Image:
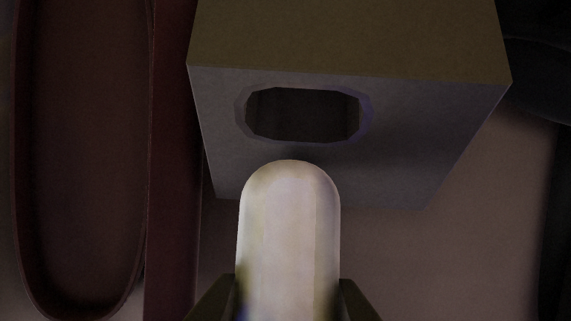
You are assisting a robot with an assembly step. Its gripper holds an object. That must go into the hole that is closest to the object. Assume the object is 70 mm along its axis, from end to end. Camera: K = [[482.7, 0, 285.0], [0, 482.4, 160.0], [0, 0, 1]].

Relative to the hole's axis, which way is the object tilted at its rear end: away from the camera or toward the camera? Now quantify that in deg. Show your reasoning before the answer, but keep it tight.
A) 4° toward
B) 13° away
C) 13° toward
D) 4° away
If it were straight, the object would be seen about 60° from end-on
It's seen about 73° from end-on
Its rear end leans 73 - 60 = 13° away from the camera, so its leading end points toward the camera
So: B
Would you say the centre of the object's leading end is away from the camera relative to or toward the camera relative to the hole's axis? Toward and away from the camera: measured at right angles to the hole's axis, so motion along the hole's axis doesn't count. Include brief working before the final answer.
Leading end at (291,162), hole at (303,117)
Gap along the axis ≈ 3.1 mm
Pushed straight in, it lands at (292,151)
Its miss has a component of 34.7 px away from the camera
Scale that way ≈ 2.36 px/mm
Offset = 34.7 / 2.36 = 14.7 mm
So: away
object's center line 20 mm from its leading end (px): (288,247)
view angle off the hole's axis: 55°
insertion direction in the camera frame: [0.05, -0.87, 0.50]
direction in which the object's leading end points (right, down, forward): [0.05, -0.96, 0.29]
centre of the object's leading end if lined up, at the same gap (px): (302,129)
